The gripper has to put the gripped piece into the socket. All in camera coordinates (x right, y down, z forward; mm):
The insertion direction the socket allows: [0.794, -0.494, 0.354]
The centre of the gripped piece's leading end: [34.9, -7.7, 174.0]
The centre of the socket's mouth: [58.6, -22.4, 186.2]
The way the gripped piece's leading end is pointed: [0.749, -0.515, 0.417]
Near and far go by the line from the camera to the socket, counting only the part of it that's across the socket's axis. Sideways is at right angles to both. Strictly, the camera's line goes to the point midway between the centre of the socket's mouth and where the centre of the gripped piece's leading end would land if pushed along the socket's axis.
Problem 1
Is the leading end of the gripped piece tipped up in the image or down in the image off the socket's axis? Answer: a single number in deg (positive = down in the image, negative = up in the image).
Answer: -3

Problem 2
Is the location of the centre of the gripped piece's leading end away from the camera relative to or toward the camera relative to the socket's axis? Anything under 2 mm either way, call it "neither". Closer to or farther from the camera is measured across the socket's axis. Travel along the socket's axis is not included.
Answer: neither

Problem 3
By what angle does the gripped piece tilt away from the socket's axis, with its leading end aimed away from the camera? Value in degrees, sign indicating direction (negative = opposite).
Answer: 4
